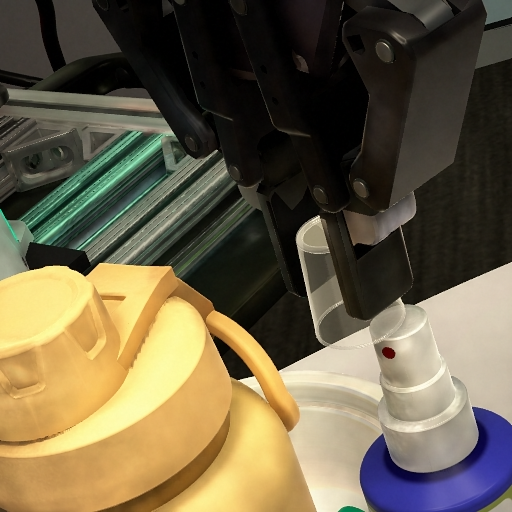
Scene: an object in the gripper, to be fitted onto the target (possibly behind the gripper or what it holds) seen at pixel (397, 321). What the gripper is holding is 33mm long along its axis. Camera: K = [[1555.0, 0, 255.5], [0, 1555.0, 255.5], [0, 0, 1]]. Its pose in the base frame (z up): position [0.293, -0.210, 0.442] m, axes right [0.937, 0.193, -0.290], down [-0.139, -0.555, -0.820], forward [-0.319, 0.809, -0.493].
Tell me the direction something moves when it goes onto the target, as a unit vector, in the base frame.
[0.00, 0.00, -1.00]
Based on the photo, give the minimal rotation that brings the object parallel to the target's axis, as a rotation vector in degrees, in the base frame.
[0, 0, 0]
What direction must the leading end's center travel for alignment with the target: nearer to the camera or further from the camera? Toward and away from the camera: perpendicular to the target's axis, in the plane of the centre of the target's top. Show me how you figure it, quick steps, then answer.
Leading end at (360, 321), target at (397, 321)
Gap along the axis ≈ 1.4 mm
Pushed straight on, it lands at (361, 325)
Its miss has a component of 6.2 px further from the camera
Scale that way ≈ 1.87 px/mm
Offset = 6.2 / 1.87 = 3.3 mm
=> nearer
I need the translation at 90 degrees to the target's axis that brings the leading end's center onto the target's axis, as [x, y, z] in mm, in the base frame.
[11.0, 0.0, 0.0]
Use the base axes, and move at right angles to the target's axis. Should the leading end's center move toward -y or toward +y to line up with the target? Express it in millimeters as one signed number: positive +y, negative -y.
0.0
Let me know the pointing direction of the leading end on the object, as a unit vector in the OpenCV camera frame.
[0.29, 0.82, 0.49]
